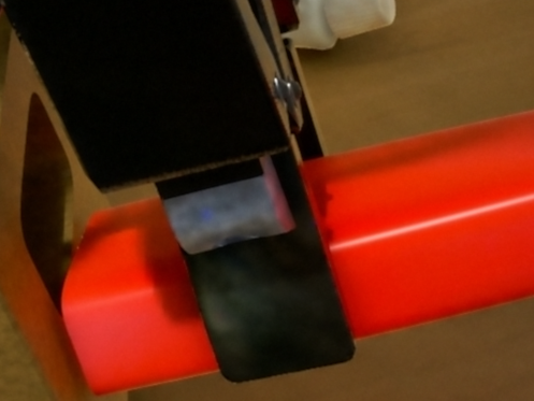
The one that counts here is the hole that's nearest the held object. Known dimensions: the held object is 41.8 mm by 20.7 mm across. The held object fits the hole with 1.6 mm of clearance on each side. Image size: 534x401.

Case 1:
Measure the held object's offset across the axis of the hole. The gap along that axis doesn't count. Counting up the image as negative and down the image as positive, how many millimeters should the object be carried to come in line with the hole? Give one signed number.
-19 mm

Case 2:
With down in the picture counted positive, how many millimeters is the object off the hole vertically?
19 mm

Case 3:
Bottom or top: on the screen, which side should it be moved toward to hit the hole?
top

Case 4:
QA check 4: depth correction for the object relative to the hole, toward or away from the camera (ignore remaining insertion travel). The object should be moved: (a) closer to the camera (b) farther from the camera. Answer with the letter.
a

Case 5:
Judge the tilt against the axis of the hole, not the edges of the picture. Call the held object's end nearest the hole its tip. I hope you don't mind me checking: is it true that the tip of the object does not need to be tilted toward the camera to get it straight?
No

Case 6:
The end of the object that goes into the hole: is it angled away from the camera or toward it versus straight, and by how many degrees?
Away from the camera, 3°

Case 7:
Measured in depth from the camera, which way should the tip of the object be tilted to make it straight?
Toward the camera
